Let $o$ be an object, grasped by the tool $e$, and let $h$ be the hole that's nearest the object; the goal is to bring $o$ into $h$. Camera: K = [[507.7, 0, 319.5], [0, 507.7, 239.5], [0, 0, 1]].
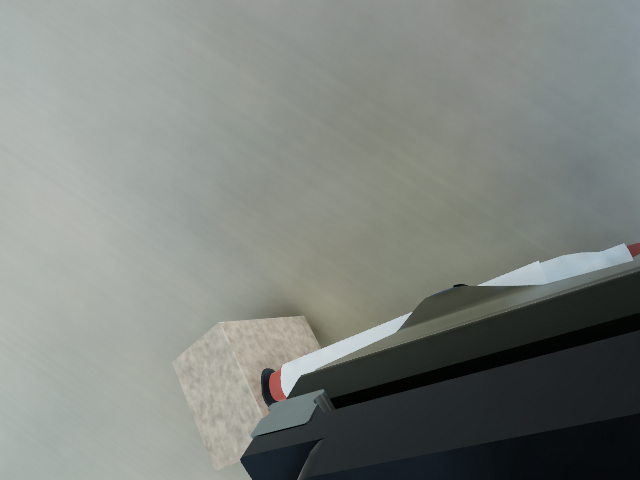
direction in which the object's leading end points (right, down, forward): [-0.83, 0.42, 0.38]
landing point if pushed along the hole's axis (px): [266, 395]
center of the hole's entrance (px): [277, 391]
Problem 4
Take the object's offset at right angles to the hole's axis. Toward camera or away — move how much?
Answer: 6.3 mm away from the camera.
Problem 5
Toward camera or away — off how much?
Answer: 6.3 mm toward the camera.
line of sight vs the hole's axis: 53°
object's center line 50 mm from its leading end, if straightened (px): [385, 310]
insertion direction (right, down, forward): [-0.70, 0.59, 0.40]
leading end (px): [276, 388]
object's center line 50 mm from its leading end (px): [406, 338]
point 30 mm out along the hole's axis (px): [337, 348]
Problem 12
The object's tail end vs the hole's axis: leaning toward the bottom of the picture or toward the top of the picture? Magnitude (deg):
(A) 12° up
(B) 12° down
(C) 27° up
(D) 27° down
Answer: B
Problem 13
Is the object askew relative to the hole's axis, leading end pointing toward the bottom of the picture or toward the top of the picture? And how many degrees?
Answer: up, 12°
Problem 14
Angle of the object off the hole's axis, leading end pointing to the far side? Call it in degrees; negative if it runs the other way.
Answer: -3
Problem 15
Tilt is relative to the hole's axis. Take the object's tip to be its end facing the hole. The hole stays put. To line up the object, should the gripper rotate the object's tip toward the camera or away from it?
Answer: Rotate the tip 3° away from the camera.
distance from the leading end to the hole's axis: 6.3 mm
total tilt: 12°
